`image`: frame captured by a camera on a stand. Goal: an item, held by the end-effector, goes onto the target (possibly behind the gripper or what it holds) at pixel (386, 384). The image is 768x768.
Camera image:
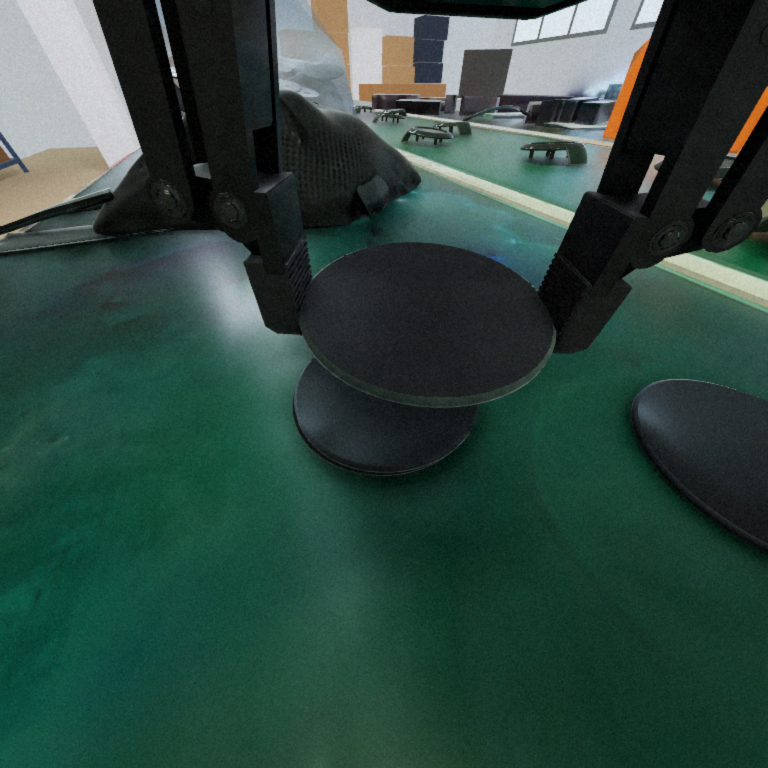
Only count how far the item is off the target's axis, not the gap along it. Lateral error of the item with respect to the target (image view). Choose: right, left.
Right

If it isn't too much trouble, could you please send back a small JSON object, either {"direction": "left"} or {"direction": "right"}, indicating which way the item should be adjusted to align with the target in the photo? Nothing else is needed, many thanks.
{"direction": "left"}

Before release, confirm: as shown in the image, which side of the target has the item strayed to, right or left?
Right

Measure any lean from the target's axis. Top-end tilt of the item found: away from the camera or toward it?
The top end is tilted 5° toward the camera.

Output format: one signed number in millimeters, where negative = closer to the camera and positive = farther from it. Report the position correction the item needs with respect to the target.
2.0

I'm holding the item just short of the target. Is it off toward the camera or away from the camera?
It's off toward the camera.
